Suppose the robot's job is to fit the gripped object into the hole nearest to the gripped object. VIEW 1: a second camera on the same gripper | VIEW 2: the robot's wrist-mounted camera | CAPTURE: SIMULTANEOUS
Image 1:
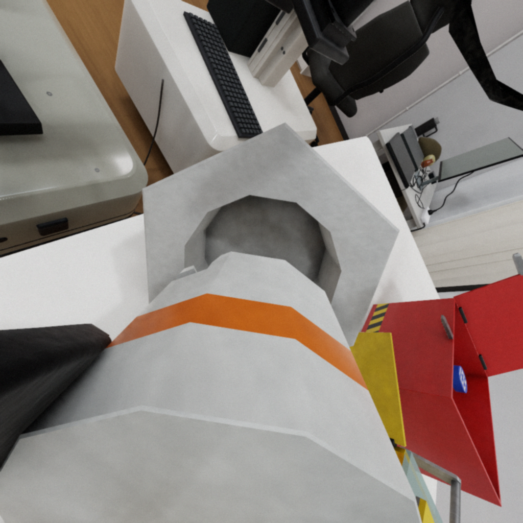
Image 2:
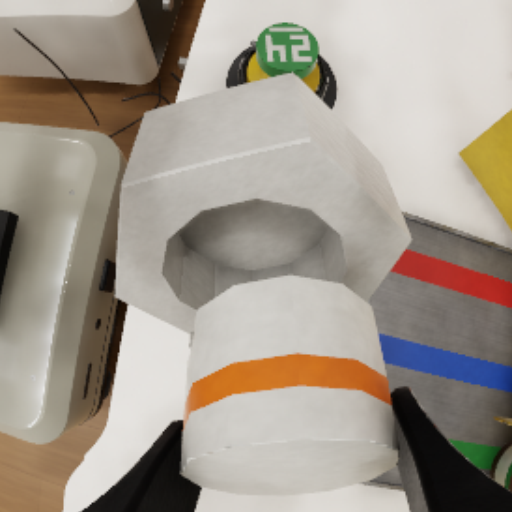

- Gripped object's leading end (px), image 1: (245,335)
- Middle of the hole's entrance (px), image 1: (259,277)
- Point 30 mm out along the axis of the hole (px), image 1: (252,323)
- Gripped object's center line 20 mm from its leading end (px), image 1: (236,385)
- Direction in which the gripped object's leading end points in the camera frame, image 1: [0.06, -0.36, 0.93]
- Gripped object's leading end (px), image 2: (283,335)
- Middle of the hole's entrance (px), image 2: (255,271)
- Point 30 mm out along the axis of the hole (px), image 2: (258,346)
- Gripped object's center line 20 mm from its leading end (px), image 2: (286,388)
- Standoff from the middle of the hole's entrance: 19.1 mm
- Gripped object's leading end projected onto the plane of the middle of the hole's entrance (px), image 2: (279,291)
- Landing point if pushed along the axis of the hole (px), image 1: (251,305)
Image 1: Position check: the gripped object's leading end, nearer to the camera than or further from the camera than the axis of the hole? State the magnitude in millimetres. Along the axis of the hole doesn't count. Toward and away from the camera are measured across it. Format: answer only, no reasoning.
14.5 mm further
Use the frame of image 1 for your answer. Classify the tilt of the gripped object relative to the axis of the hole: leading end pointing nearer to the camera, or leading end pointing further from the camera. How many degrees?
0.6 degrees further
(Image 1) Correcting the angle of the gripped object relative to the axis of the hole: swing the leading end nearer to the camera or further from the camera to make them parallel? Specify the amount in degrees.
0.6 degrees nearer
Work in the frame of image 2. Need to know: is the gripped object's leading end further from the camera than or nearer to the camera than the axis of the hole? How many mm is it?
12.1 mm further
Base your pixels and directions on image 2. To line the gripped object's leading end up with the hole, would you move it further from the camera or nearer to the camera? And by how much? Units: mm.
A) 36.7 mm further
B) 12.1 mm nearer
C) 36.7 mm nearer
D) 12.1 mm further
B
